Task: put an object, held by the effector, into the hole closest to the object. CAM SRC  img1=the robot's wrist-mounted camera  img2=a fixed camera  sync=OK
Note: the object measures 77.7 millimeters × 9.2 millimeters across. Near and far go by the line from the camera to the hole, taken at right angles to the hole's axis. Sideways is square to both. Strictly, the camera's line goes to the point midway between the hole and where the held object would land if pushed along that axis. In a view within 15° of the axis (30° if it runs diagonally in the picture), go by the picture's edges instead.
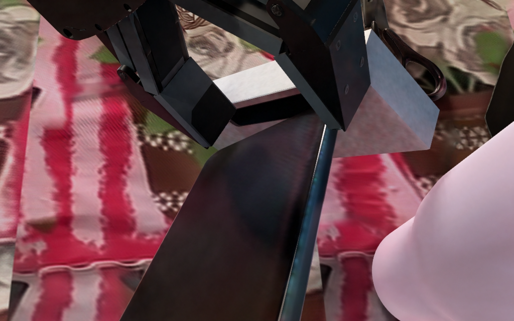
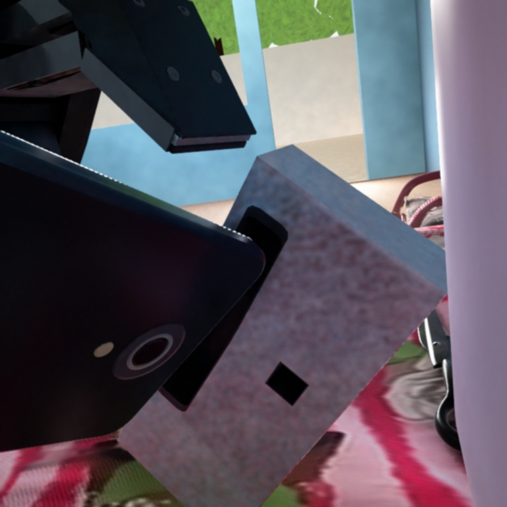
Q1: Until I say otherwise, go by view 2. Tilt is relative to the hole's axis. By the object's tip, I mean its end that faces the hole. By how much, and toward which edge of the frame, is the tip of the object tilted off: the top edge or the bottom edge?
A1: 23° toward the bottom edge

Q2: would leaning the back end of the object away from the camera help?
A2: yes

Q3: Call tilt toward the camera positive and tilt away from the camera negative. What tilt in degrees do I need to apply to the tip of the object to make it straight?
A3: +19°

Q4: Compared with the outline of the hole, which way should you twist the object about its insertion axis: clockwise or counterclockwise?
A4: Twist it counterclockwise.

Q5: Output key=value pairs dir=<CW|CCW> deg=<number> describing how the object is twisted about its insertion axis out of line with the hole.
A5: dir=CW deg=3

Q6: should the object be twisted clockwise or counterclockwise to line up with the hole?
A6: counterclockwise
